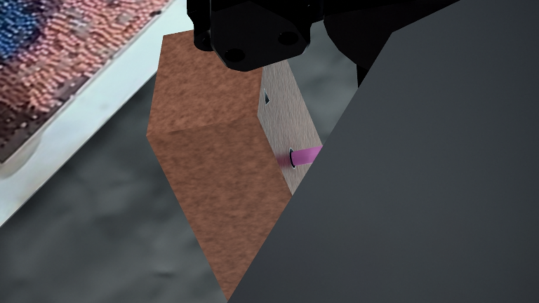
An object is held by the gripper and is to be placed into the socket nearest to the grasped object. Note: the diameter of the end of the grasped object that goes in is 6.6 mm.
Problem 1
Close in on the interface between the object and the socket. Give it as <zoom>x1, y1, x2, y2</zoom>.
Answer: <zoom>230, 110, 330, 210</zoom>
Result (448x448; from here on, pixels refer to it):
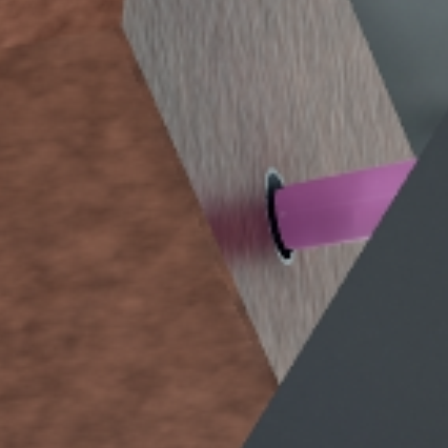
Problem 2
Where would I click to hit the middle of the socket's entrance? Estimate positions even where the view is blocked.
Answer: (279, 216)
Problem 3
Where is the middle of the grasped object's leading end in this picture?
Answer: (281, 219)
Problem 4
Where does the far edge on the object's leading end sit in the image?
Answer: (287, 218)
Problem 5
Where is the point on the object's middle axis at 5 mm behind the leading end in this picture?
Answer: (341, 208)
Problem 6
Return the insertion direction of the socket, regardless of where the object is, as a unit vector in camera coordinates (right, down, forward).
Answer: [-0.95, 0.17, 0.27]
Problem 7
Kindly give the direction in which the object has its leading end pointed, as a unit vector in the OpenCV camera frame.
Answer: [-0.97, 0.18, 0.18]
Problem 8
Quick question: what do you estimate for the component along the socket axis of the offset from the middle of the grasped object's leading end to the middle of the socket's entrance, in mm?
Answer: 1
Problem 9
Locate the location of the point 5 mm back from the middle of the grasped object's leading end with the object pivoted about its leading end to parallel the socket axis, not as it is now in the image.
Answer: (340, 209)
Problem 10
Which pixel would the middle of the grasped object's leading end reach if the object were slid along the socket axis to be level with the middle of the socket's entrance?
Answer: (271, 221)
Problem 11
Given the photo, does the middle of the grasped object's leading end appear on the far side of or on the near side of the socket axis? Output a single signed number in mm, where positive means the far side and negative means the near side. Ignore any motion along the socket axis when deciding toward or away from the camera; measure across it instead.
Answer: -3
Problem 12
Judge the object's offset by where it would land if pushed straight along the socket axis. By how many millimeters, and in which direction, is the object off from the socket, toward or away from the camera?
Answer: 3 mm toward the camera
